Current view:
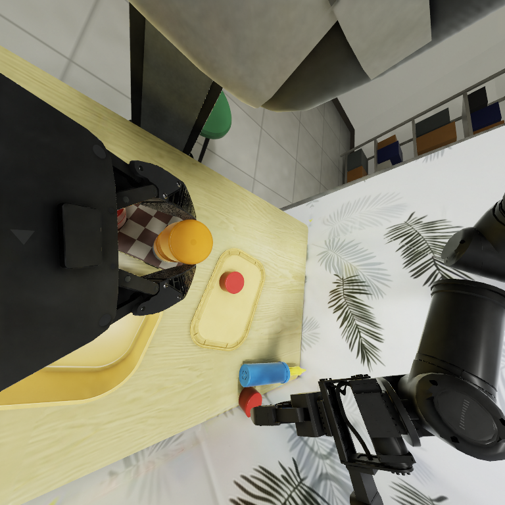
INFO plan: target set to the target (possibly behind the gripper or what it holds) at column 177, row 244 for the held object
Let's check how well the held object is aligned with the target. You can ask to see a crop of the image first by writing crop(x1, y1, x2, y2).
crop(140, 190, 240, 290)
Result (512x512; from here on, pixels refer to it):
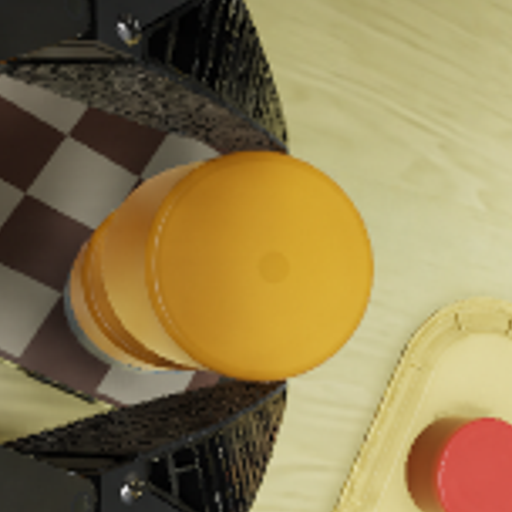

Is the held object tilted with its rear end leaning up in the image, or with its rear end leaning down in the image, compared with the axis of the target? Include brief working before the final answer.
Leading end at (214, 266)
30 mm back along its center line: (261, 267)
If it were straight, that would be at (246, 252)
The difference has a component of 13.6 px down in the image
At about 4.15 px/mm, that's 13.6 / 4.15 = 3.3 mm
Its rear end leans asin(3.3 / 30) = 6° that way, so its leading end points up in the image
=> down

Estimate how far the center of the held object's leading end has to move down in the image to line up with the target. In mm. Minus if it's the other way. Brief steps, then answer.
Leading end at (214, 266), target at (189, 279)
Gap along the axis ≈ 29.9 mm
Pushed straight on, it lands at (189, 278)
Its miss has a component of 1.3 px up in the image
Scale that way ≈ 3.33 px/mm
Offset = 1.3 / 3.33 = 0.4 mm
=> 0.4

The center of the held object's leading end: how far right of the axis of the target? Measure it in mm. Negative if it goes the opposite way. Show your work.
Leading end at (214, 266), target at (189, 279)
Gap along the axis ≈ 29.9 mm
Pushed straight on, it lands at (189, 278)
Its miss has a component of 0.1 px right
Scale that way ≈ 3.67 px/mm
Offset = 0.1 / 3.67 = 0.0 mm
=> 0.0

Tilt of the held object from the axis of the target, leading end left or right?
left

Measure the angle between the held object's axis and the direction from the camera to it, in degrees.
20

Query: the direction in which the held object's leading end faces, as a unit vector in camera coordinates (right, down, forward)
[-0.70, -0.06, 0.71]
